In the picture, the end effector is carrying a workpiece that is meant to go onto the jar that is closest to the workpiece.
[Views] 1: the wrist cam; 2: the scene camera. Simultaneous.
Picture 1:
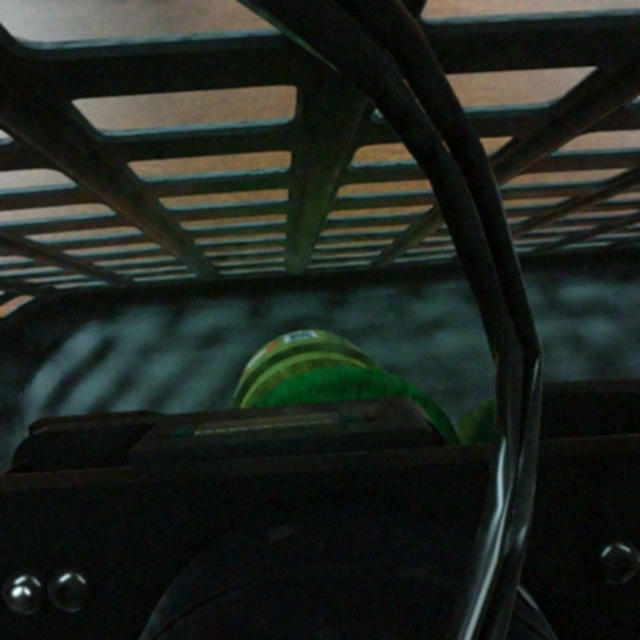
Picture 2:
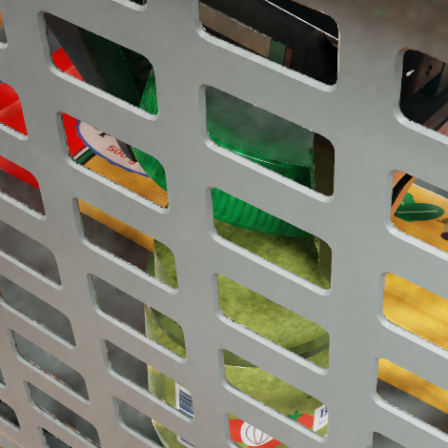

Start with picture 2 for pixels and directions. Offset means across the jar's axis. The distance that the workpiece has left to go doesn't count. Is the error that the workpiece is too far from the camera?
Yes
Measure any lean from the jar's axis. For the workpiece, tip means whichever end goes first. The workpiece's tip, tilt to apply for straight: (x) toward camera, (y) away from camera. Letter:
y
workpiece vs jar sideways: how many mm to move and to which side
3.0 mm, right
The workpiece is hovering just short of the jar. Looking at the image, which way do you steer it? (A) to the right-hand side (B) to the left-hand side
A
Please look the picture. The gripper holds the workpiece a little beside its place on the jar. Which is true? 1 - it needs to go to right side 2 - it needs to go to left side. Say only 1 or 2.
1
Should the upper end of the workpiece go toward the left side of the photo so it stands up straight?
Yes
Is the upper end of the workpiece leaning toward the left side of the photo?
No
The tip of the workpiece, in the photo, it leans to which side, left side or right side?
left
